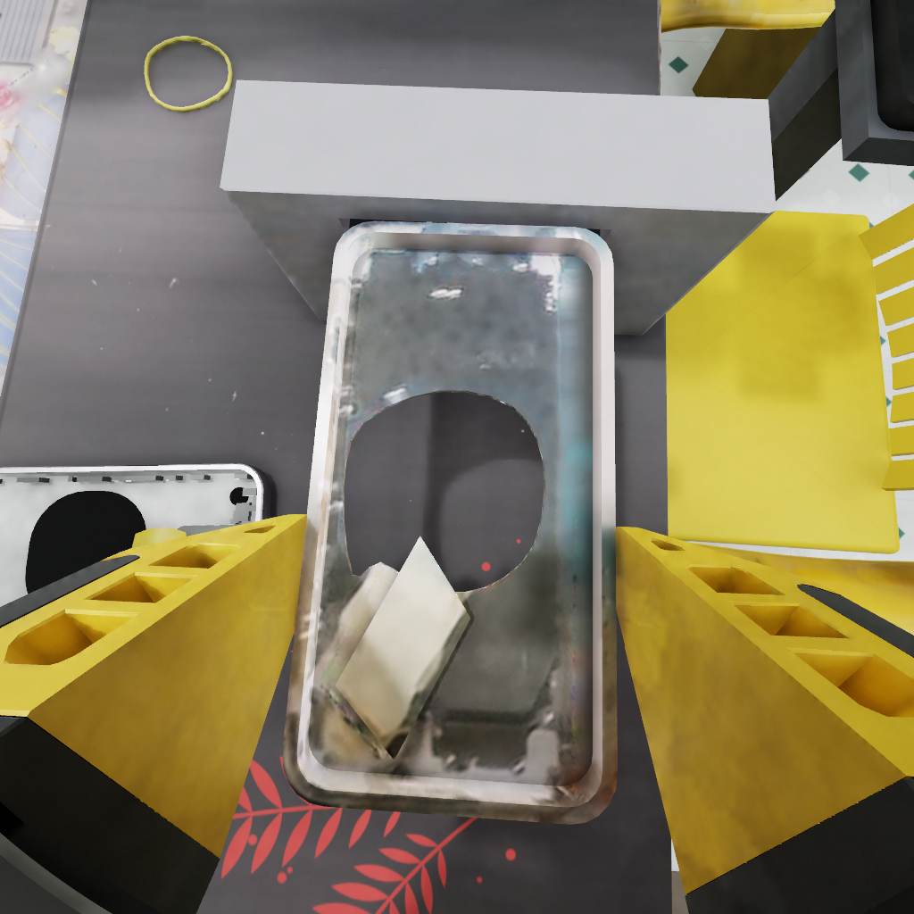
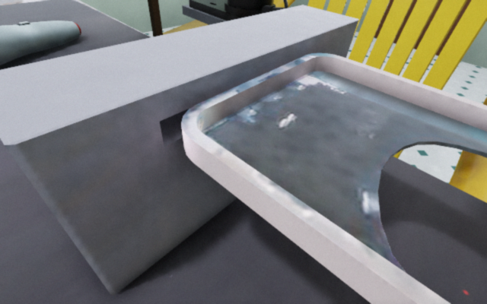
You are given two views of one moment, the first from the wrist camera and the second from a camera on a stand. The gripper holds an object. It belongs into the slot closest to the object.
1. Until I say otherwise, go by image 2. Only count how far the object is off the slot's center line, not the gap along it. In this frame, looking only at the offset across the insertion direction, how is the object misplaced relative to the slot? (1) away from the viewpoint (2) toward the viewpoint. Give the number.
2
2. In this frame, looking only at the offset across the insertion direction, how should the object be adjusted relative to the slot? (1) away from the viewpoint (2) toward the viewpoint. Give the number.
1
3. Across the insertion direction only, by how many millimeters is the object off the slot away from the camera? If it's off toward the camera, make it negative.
-1.4 mm
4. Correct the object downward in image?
Yes
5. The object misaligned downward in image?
No
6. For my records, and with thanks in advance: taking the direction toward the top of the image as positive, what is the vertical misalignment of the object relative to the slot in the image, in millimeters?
+2.0 mm
